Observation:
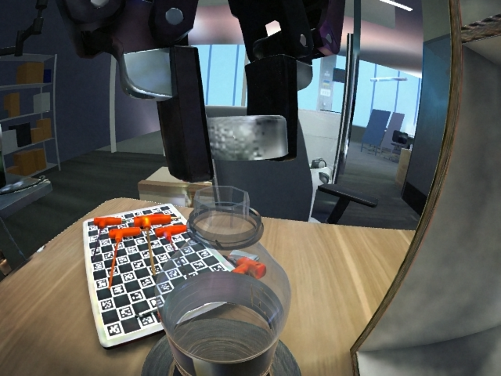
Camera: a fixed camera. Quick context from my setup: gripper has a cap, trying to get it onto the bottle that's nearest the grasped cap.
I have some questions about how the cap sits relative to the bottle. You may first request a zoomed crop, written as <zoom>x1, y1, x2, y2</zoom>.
<zoom>140, 100, 300, 260</zoom>
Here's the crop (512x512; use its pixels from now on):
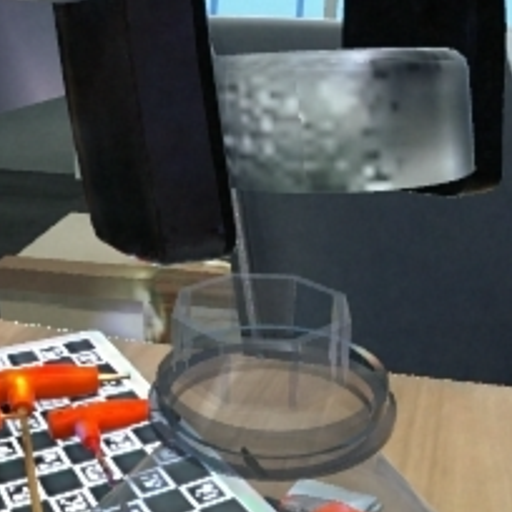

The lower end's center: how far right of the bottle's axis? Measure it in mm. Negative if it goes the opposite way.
+7.4

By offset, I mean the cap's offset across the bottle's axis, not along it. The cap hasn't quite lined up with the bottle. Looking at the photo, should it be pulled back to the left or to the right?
It should be pulled back to the left.

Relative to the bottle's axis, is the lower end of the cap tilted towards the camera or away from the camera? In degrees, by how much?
3.4° towards

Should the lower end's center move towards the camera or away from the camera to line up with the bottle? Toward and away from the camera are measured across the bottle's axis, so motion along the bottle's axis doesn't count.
Away

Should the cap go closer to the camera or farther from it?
Farther

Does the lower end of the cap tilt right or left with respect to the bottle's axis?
Right

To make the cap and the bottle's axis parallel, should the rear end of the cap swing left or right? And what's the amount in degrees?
6.0° right

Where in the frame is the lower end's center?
[338, 167]

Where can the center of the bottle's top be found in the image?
[261, 305]

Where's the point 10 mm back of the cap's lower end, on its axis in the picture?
[335, 64]

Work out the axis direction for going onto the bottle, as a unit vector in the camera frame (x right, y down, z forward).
[-0.08, 0.93, 0.36]

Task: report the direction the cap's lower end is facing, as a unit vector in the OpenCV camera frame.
[0.03, 0.95, 0.31]

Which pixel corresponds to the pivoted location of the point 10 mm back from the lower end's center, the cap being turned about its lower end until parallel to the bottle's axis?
[346, 65]

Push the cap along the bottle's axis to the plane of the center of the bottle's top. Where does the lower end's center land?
[326, 335]
